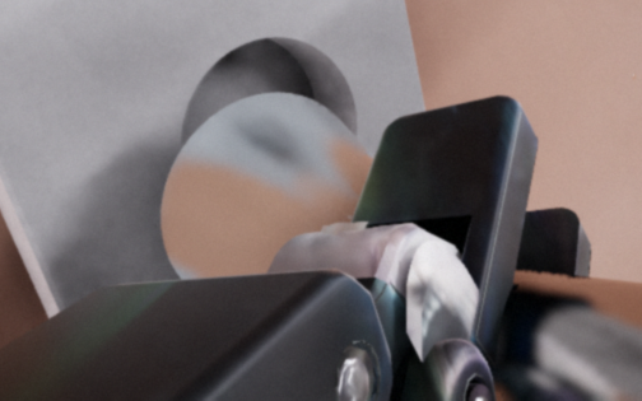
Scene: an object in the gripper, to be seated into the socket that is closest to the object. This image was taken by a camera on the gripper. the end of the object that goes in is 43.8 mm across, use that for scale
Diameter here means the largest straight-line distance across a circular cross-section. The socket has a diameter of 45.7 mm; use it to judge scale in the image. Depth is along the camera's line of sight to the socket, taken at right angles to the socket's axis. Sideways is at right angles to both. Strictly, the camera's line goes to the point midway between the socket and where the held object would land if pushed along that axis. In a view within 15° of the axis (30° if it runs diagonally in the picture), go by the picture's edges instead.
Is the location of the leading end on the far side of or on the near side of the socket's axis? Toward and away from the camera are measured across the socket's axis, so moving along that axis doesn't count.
Near side
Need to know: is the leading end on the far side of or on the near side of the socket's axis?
Near side
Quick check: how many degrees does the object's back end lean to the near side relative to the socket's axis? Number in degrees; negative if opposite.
0
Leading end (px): [269, 202]
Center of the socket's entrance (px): [276, 137]
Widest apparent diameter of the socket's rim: 199 px
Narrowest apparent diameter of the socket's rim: 172 px
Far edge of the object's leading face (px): [350, 233]
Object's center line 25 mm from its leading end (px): [338, 243]
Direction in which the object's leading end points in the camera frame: [-0.57, -0.21, 0.79]
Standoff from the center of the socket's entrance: 23 mm
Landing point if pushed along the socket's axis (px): [220, 177]
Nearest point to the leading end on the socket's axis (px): [329, 156]
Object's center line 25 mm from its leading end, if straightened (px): [341, 238]
